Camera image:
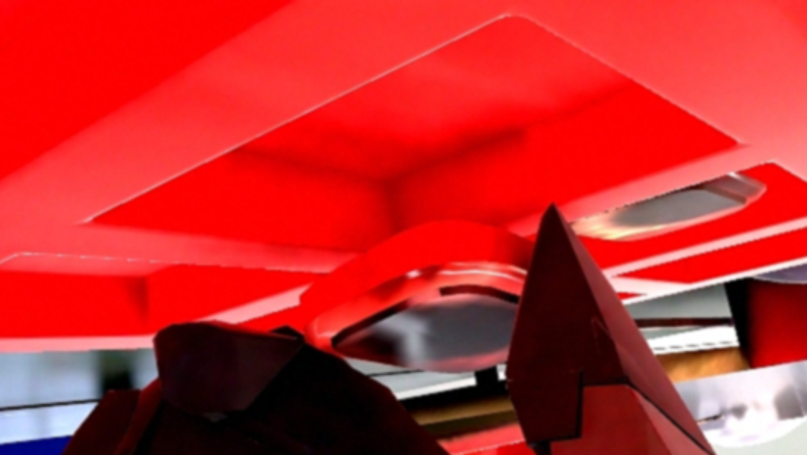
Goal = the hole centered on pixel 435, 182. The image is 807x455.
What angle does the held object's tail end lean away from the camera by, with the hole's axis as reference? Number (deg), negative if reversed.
-12

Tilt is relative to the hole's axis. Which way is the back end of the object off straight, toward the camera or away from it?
Toward the camera, by 12°.
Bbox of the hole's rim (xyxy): [85, 3, 741, 258]
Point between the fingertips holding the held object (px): (457, 300)
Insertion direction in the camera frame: [-0.16, -0.97, 0.19]
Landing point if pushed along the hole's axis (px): (442, 235)
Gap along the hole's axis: 6.1 mm
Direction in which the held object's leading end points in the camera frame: [-0.14, -0.91, 0.39]
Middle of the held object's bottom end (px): (450, 276)
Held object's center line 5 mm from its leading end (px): (455, 308)

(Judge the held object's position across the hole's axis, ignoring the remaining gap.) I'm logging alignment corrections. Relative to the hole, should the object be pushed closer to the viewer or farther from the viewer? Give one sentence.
It should be pushed closer to the viewer.

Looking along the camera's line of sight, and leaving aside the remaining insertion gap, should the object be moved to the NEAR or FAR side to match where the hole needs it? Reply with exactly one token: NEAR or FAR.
NEAR
